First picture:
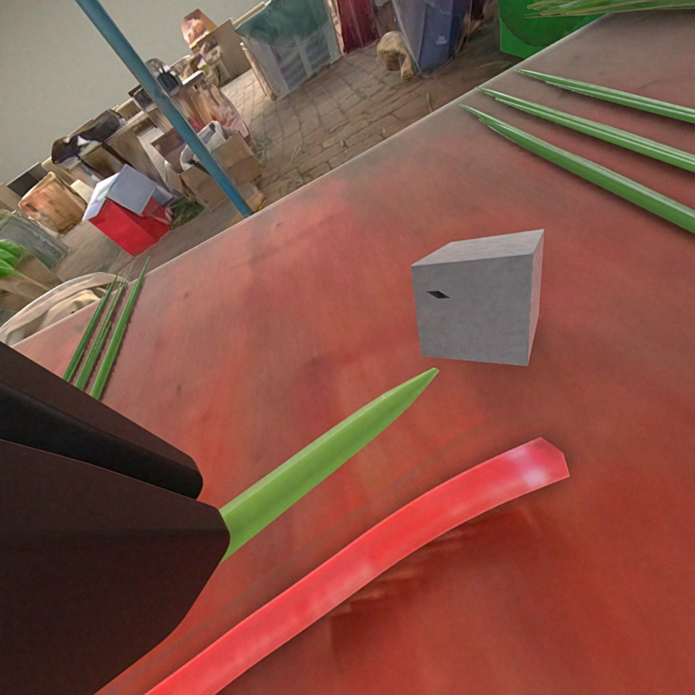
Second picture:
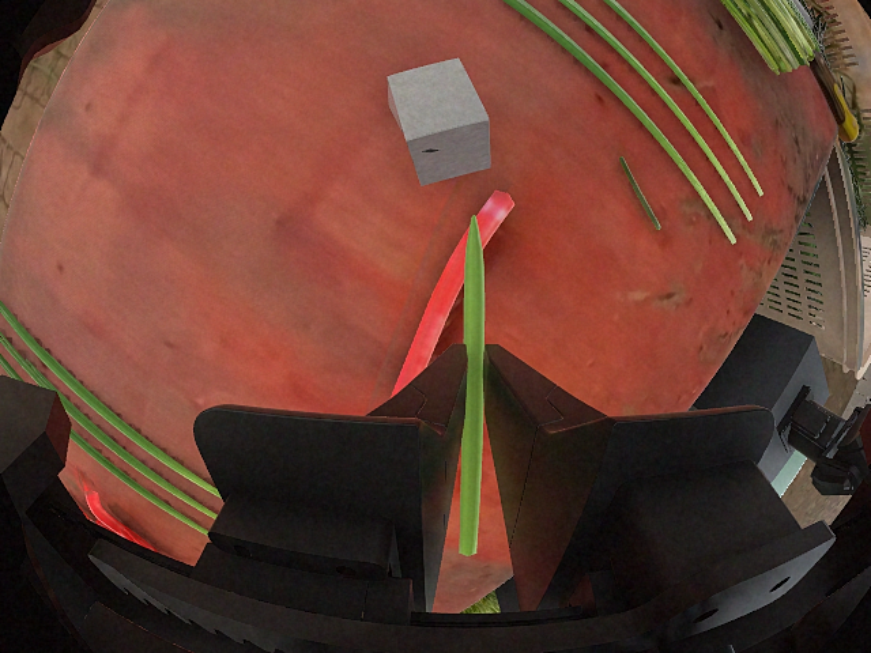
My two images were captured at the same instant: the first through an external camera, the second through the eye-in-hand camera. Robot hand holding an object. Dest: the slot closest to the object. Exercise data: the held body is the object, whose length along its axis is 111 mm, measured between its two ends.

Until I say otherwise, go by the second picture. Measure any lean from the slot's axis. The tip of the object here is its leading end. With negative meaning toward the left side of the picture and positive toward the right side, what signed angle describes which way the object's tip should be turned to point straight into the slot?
-15.5°
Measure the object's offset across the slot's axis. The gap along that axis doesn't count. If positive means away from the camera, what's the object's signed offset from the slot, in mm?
+8.8 mm
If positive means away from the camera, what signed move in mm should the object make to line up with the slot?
-8.8 mm
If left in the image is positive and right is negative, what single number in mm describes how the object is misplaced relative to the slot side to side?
-7.1 mm
